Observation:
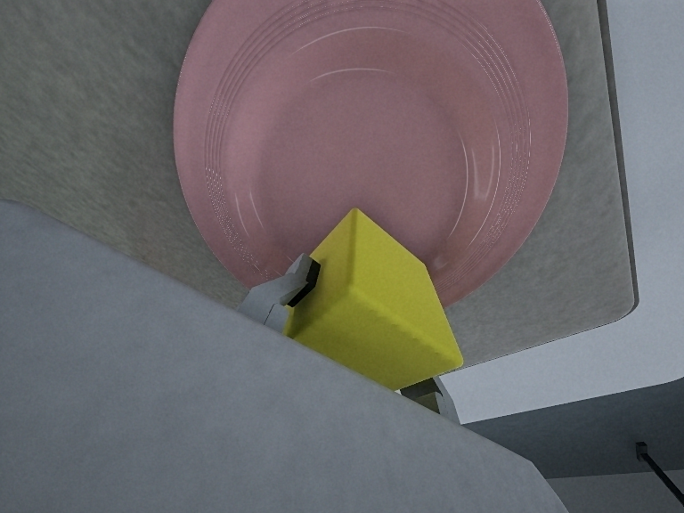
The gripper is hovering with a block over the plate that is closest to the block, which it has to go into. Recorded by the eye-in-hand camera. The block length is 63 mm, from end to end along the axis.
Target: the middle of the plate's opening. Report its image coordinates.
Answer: (358, 214)
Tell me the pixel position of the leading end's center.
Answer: (358, 266)
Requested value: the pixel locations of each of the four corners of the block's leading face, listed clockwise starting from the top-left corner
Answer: (354, 205), (425, 264), (360, 309), (296, 269)
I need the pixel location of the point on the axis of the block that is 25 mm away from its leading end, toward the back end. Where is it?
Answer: (357, 294)
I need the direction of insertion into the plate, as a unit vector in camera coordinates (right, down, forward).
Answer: [0.05, -0.55, 0.83]
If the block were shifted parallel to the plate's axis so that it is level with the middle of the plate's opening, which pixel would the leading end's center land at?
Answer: (358, 264)
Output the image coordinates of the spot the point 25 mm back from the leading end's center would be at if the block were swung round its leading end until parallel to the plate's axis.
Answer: (359, 293)
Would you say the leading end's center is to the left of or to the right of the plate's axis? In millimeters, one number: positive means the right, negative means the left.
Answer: -1.6
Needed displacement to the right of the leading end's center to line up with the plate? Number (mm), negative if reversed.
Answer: 1.6
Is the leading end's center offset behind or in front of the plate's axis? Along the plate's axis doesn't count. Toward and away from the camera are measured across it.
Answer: Behind
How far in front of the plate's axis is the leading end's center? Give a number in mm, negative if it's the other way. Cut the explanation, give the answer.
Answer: -34.5
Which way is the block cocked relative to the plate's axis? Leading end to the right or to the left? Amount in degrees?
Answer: 2° right
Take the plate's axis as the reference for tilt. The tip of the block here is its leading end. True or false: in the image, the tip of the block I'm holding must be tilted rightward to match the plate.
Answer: False
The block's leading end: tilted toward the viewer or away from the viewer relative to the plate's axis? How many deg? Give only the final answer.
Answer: 1° toward
